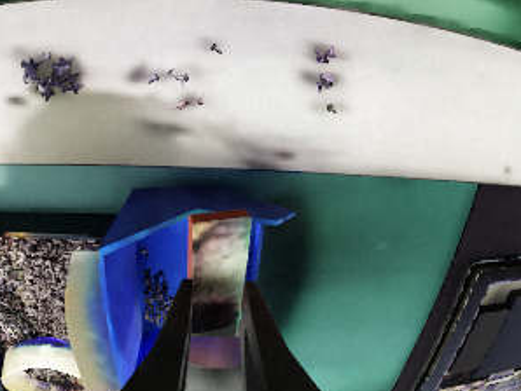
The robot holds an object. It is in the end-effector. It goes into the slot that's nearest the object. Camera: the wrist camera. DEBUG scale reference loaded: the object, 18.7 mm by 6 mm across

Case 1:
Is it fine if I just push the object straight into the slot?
Not yet. Roll the object 15 deg clockwise, as seen from its tail end. Then slide it straight in.
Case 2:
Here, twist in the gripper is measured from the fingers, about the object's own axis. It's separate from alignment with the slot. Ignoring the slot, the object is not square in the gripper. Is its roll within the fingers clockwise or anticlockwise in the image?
Anticlockwise
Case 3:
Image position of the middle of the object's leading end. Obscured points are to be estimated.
(213,325)
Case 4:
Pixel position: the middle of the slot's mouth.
(213,329)
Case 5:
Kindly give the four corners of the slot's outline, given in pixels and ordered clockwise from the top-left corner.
(186,322), (238,323), (240,336), (186,335)
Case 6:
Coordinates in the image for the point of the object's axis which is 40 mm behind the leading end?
(219,235)
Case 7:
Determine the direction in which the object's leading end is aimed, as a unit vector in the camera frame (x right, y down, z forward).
[-0.05, 0.87, 0.49]
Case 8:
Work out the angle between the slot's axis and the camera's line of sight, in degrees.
45 deg
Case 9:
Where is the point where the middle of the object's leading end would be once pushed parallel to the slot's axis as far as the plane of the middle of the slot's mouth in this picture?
(213,329)
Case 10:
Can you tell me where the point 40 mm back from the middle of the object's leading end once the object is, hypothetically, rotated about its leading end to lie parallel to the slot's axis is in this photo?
(221,234)
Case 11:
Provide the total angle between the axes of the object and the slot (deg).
2 deg
